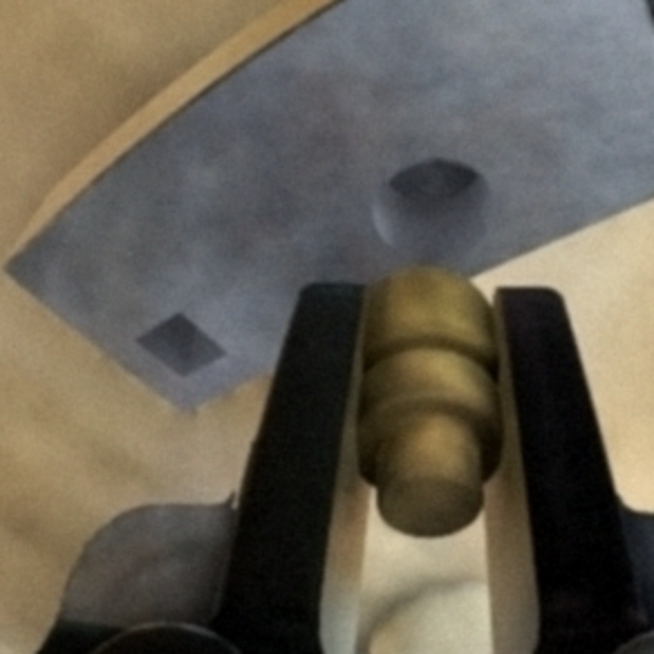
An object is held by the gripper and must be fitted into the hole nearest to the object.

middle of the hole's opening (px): [434, 211]
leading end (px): [423, 329]
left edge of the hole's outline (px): [371, 215]
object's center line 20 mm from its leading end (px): [427, 468]
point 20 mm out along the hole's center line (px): [441, 319]
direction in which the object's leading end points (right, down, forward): [-0.04, -0.62, 0.78]
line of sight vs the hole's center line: 34.9°
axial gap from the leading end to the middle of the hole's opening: 21 mm
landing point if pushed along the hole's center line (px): [419, 215]

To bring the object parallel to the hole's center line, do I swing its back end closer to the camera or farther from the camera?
farther

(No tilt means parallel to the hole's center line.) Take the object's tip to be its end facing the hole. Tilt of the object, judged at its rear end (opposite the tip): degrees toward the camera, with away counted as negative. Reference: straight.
10.8°

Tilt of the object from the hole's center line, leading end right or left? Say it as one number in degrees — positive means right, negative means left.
0.0

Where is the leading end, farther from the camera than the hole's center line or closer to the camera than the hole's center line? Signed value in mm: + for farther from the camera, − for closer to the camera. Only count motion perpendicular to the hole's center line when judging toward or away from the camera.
0
